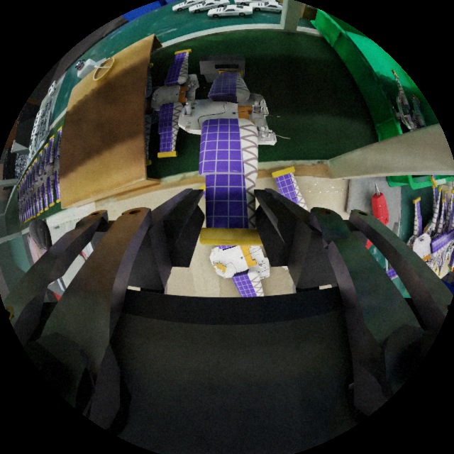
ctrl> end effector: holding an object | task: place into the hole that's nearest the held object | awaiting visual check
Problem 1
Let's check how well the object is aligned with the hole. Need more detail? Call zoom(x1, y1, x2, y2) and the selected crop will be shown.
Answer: zoom(170, 40, 270, 140)
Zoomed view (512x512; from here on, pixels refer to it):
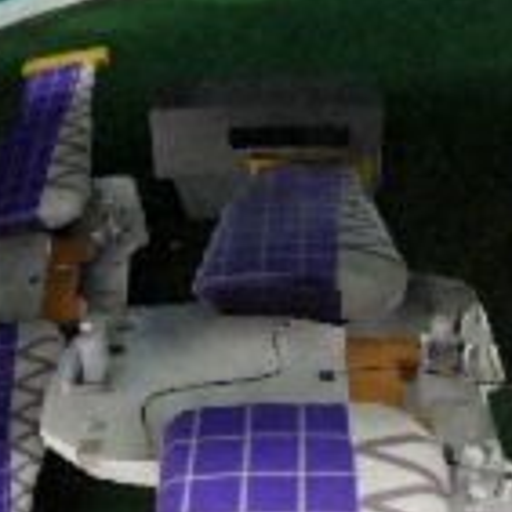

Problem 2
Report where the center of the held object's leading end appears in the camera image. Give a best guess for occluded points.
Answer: (309, 162)

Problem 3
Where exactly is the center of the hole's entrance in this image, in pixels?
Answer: (289, 136)

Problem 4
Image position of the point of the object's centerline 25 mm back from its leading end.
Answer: (310, 182)

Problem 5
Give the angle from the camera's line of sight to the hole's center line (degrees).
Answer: 23.2

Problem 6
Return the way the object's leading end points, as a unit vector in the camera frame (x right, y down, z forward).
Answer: [0.01, -0.95, 0.31]

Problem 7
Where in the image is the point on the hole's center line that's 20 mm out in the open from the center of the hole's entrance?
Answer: (294, 156)

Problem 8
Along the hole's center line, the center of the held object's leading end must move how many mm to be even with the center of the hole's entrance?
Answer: Hard to tell from this far: about 0 to 29 mm. A closer look would settle it.

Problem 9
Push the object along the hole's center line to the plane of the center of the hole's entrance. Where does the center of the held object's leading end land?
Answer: (306, 149)

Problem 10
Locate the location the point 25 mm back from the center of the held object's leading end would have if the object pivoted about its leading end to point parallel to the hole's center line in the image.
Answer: (316, 190)

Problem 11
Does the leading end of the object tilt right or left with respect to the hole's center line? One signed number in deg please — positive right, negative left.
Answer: 3.3

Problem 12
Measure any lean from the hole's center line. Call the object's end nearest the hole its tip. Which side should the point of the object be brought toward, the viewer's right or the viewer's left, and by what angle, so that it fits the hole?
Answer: The viewer's left, 3.3°

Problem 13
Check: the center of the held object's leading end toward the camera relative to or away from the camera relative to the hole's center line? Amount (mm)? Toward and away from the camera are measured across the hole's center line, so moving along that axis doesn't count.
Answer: 7.0 mm away

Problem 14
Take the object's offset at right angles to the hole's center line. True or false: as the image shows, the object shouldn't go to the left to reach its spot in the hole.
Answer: False

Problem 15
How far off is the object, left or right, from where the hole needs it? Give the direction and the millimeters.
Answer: 4.6 mm right

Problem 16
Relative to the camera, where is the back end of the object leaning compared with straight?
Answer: Toward the camera

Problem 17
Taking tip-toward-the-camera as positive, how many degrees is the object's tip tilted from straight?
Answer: -8.1 degrees
